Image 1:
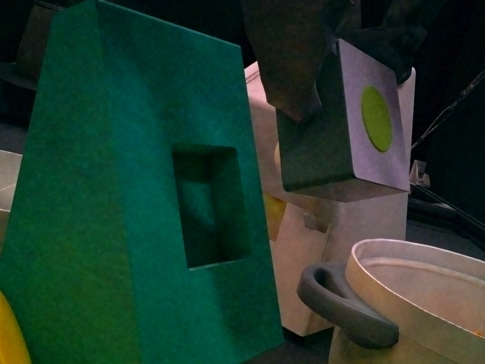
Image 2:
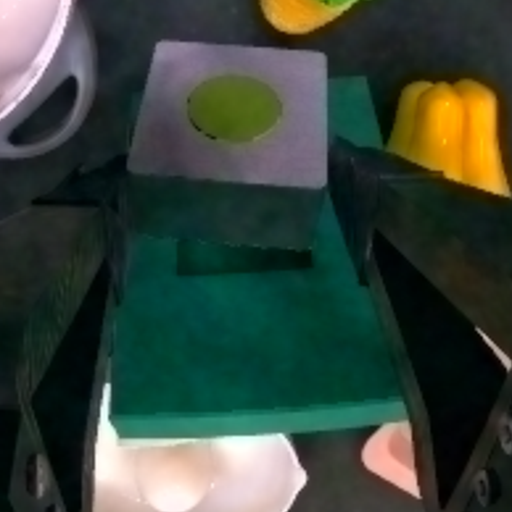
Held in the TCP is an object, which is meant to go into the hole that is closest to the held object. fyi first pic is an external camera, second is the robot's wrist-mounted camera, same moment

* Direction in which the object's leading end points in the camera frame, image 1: [-0.81, 0.18, 0.56]
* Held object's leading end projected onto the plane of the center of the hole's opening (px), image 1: [210, 157]
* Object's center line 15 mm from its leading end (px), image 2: [233, 128]
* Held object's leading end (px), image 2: [231, 174]
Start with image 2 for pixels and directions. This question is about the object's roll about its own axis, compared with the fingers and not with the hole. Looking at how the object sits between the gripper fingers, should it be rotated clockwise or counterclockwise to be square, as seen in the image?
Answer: Counterclockwise
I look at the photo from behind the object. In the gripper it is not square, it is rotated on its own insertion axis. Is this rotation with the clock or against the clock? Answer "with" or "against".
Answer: with
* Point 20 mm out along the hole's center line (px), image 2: [238, 166]
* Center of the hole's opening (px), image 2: [241, 213]
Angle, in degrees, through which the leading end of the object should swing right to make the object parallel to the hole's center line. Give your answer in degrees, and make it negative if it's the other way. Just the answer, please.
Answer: 4
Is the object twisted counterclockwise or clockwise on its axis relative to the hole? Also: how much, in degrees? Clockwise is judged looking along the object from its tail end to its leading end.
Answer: 8 deg clockwise
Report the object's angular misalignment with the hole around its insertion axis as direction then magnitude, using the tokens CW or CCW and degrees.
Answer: CW 8
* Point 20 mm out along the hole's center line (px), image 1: [269, 194]
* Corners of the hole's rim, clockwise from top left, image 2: [172, 164], [303, 155], [319, 267], [170, 277]
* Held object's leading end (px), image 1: [309, 135]
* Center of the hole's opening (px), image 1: [214, 204]
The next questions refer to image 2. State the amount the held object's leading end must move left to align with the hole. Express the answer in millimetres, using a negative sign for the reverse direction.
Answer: -2
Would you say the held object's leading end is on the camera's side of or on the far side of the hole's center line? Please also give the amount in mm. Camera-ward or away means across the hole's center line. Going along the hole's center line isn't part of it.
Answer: 15 mm to the camera's side
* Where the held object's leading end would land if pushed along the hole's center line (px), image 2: [237, 260]
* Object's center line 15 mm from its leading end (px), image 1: [356, 124]
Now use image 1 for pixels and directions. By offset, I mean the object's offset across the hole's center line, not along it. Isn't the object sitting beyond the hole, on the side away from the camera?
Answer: Yes
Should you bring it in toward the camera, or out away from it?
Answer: In toward the camera
